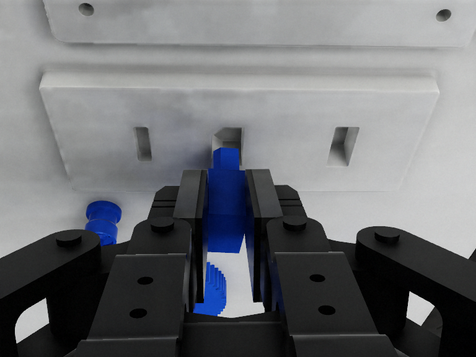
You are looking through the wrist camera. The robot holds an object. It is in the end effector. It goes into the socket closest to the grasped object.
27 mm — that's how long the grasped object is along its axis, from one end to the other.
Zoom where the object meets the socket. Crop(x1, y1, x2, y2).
crop(130, 60, 310, 240)
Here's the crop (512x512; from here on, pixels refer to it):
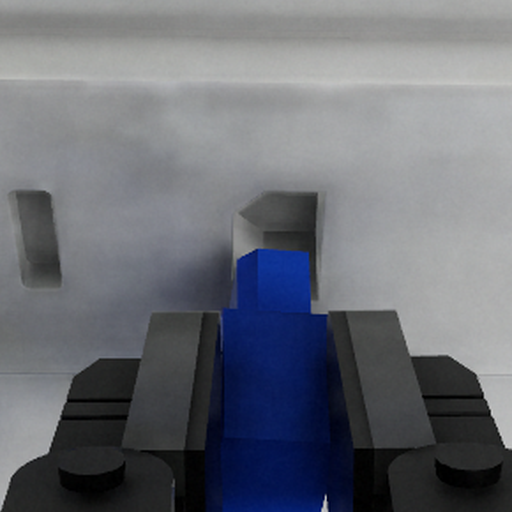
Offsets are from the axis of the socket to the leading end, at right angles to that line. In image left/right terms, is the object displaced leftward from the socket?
Yes
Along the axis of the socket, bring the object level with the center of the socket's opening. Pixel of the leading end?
(265, 270)
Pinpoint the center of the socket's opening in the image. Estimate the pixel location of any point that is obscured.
(277, 249)
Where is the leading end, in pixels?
(265, 297)
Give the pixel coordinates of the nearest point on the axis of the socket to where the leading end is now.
(278, 275)
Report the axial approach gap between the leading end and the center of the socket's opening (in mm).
4.0 mm
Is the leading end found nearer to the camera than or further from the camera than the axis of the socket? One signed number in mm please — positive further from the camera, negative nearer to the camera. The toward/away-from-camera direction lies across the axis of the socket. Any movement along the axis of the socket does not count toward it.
3.7
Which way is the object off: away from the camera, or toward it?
away
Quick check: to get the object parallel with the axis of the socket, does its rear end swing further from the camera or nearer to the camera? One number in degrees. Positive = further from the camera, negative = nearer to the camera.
0
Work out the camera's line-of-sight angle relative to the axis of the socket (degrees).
49°
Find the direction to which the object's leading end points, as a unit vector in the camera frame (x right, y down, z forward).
[-0.03, -0.79, 0.61]
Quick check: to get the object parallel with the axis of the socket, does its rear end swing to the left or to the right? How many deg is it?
left, 1°
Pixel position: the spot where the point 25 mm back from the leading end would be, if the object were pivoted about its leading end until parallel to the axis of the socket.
(265, 482)
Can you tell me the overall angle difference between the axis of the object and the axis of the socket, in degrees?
1°
